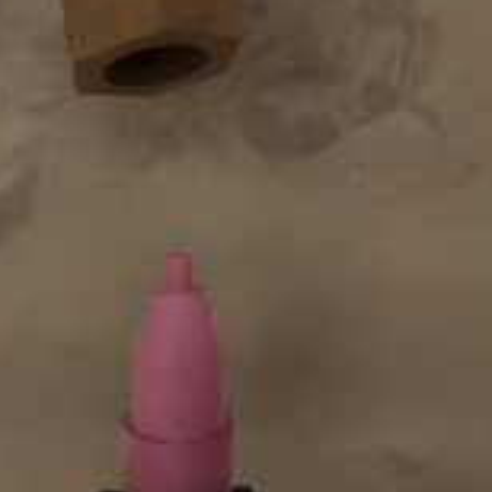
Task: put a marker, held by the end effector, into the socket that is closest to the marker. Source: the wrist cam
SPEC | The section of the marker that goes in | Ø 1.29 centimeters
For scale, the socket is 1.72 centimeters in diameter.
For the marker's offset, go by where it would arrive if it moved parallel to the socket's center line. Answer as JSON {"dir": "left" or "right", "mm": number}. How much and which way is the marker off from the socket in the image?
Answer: {"dir": "left", "mm": 1.9}
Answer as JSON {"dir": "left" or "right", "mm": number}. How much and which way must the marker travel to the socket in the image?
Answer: {"dir": "right", "mm": 1.9}
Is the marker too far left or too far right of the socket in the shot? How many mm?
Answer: Left, 1.9 mm
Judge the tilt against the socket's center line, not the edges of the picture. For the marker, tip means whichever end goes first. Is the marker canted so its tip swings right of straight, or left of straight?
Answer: Right
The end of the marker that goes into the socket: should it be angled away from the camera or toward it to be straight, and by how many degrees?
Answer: Away from the camera, 15°
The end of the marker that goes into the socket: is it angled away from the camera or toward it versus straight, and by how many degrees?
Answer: Toward the camera, 15°
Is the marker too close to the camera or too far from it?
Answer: Too far
